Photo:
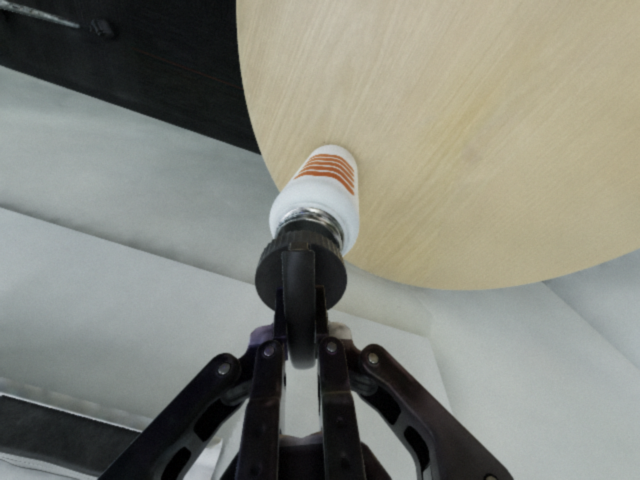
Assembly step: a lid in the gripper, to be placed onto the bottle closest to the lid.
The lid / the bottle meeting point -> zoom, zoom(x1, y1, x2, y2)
zoom(210, 200, 420, 410)
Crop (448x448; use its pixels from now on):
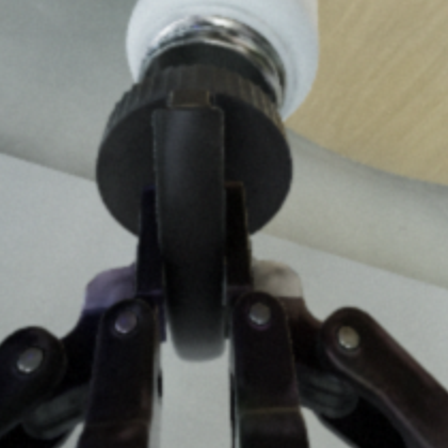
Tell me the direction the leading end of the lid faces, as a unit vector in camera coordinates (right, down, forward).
[-0.07, -0.44, 0.90]
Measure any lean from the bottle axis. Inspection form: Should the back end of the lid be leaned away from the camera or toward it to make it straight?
The back end should be leaned 10° away from the camera.
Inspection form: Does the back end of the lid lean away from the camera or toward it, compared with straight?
The back end leans 10° toward the camera.
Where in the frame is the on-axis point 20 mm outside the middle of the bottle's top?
x=196, y=134
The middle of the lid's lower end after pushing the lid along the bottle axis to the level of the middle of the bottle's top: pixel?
x=204, y=120
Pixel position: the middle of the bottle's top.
x=206, y=102
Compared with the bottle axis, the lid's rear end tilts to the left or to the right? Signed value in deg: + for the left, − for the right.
-9
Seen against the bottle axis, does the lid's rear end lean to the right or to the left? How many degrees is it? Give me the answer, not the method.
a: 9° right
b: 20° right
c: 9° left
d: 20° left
a
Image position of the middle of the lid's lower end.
x=196, y=145
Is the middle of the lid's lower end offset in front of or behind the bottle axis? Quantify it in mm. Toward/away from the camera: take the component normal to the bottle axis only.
8.8 mm behind
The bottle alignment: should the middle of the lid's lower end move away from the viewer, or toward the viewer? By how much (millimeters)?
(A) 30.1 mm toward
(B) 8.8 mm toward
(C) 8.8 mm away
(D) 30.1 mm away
B
